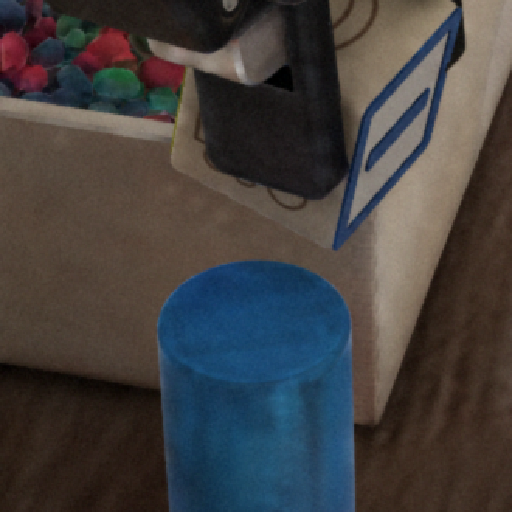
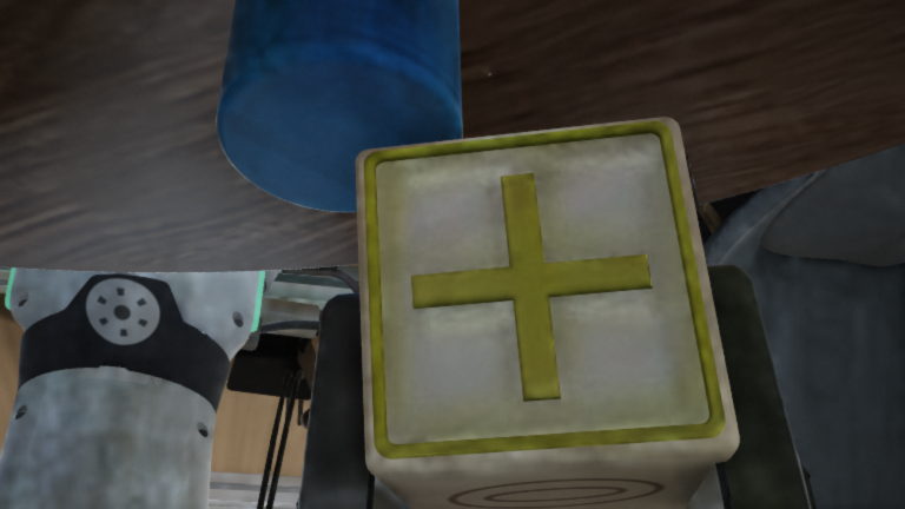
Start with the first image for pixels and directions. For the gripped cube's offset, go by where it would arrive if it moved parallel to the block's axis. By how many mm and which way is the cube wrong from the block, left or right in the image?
7.7 mm right

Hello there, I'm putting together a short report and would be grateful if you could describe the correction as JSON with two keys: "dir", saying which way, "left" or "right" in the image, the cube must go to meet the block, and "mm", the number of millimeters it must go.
{"dir": "left", "mm": 7.7}

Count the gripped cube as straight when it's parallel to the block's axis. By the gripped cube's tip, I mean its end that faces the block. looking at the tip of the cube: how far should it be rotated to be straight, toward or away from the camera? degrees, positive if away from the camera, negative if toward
-5°

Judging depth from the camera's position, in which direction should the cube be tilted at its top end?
Away from the camera's position

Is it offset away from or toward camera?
Away

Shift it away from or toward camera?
Toward

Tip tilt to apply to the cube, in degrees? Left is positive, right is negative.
-7°
